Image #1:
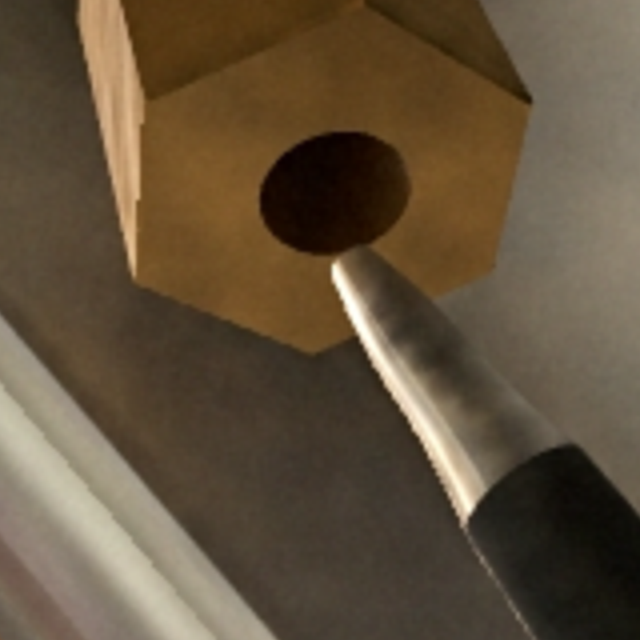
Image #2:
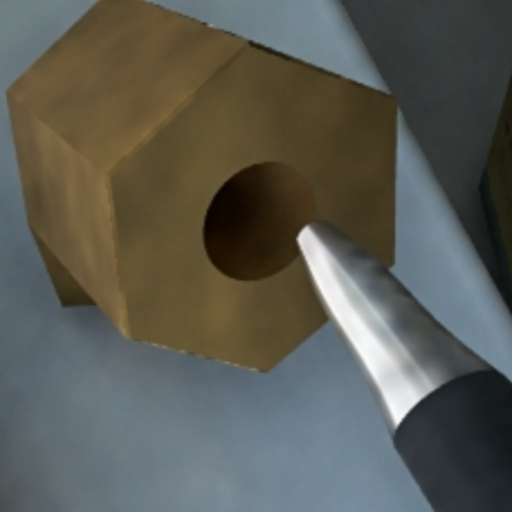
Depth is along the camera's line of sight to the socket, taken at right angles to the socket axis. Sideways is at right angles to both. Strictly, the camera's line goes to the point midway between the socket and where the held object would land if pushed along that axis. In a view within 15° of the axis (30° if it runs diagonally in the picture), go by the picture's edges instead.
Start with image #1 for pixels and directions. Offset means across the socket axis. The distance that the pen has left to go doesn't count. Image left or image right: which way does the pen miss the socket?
Image left
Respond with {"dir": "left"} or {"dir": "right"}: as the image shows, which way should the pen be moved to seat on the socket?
{"dir": "right"}
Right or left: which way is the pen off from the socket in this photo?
It's off to the left.
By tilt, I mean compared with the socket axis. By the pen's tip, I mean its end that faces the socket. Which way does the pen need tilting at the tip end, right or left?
Right
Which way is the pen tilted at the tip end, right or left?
Left
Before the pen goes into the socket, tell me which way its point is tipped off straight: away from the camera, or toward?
Toward
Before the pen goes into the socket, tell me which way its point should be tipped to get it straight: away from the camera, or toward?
Away
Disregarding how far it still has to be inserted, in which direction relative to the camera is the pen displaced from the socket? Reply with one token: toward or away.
toward
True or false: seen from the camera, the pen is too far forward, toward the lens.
True
